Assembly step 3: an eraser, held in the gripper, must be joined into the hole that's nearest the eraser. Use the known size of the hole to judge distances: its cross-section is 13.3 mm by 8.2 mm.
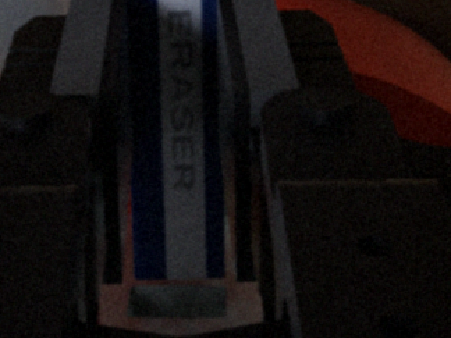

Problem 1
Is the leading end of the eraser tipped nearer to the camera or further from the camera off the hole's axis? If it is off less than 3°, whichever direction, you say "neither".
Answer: further
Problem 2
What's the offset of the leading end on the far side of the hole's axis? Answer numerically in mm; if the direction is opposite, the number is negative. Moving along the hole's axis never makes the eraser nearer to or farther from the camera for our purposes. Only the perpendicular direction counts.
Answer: +4.1
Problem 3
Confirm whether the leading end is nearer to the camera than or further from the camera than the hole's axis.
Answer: further
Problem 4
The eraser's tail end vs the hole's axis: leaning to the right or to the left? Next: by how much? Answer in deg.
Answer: 0°
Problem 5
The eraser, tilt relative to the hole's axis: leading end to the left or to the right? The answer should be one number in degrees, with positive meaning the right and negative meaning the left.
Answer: 0
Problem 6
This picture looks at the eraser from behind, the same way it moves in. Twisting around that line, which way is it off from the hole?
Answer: Counterclockwise.
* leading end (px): (179, 264)
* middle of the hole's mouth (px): (177, 301)
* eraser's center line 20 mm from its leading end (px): (175, 139)
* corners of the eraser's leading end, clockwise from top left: (134, 248), (222, 246), (225, 280), (134, 282)
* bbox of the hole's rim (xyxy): [125, 285, 226, 318]
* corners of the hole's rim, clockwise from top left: (130, 285), (226, 285), (226, 318), (125, 317)
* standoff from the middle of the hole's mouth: 3.3 mm
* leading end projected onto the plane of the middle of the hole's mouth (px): (179, 285)
